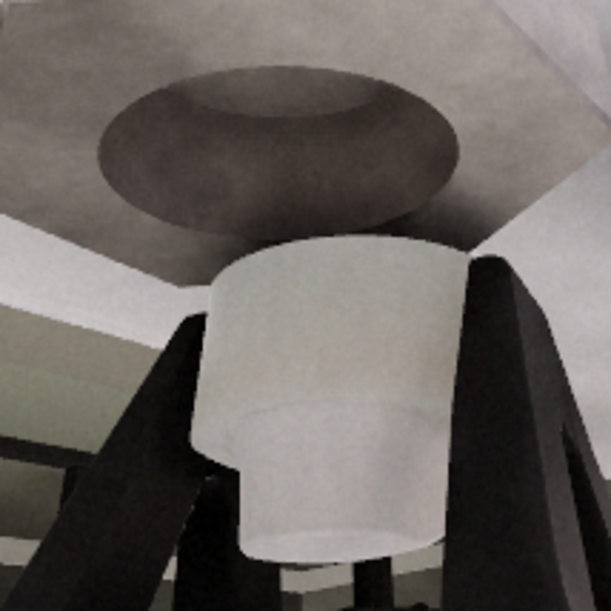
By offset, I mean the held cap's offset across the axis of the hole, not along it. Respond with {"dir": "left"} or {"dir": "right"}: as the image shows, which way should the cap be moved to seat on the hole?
{"dir": "left"}
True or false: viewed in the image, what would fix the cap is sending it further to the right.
False
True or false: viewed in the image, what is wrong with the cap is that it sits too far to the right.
True
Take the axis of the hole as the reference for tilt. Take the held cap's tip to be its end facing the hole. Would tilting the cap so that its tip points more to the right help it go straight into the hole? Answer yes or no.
no
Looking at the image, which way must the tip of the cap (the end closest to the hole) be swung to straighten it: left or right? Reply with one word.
left
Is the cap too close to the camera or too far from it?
Too far
